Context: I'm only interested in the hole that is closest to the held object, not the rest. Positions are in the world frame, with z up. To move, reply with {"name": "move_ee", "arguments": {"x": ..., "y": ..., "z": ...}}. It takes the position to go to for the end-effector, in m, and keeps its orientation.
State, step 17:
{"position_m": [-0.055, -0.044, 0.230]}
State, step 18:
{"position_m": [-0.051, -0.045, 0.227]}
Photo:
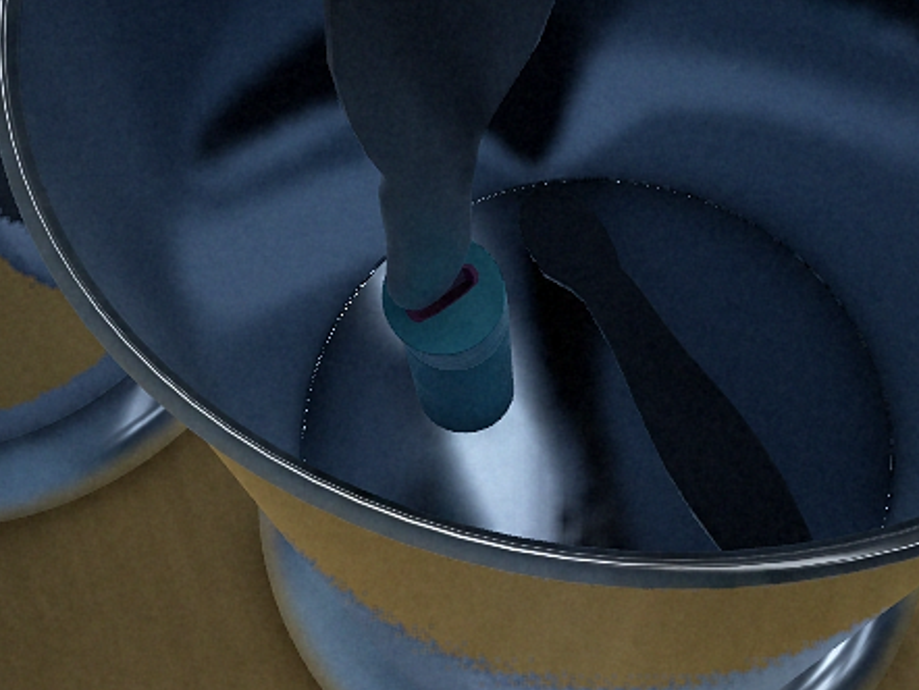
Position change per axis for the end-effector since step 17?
[0.004, -0.001, -0.003]
